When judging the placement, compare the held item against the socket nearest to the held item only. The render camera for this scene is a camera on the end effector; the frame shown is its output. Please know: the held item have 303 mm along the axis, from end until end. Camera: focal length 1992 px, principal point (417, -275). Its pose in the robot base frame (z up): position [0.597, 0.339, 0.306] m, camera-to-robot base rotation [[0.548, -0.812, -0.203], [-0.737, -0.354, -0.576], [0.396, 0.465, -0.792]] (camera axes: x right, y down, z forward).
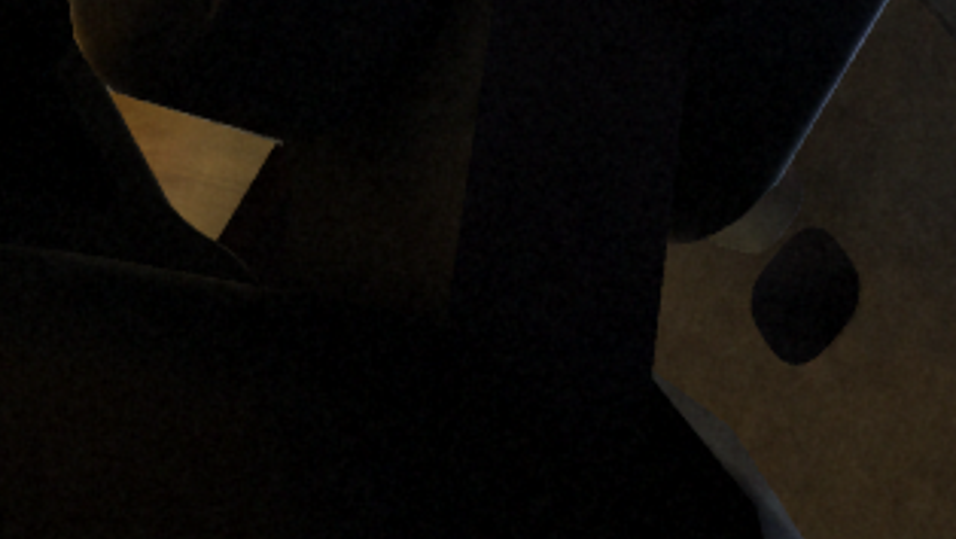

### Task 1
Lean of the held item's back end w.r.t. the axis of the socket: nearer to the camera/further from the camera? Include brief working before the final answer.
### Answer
If it were straight, the held item would be seen about 41° from end-on
It's seen about 45° from end-on
Its back end leans 45 - 41 = 4° further from the camera, so its leading end points nearer to the camera
Answer: Further
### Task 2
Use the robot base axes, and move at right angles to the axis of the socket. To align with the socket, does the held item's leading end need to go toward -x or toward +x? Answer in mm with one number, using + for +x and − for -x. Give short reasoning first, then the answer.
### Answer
Move toward the bottom of the picture ≈ 8.1 mm, along [-0.88, 0.00, 0.47]
Move further from the camera ≈ -2.7 mm, along [-0.47, 0.00, -0.88]
x: 8.1 × -0.88 + -2.7 × -0.47 = -5.9 mm
Answer: -5.9
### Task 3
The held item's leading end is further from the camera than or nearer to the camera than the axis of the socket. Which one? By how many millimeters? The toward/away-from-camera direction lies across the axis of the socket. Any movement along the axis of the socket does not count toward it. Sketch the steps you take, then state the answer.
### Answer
Leading end at (769, 203), socket at (803, 295)
Gap along the axis ≈ 6.0 mm
Pushed straight in, it lands at (804, 215)
Its miss has a component of 19.8 px further from the camera
Scale that way ≈ 7.42 px/mm
Offset = 19.8 / 7.42 = 2.7 mm
Answer: 2.7 mm further
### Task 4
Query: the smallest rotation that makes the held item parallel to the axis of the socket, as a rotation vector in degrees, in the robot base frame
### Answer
[4, 0, -3]
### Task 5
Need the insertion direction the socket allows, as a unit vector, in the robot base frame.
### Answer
[0.00, -1.00, 0.00]
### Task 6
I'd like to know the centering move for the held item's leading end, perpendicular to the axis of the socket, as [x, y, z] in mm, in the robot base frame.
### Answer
[-5.9, 0.0, 6.1]
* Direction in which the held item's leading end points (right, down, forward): [0.79, 0.34, 0.51]
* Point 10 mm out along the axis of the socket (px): (743, 277)
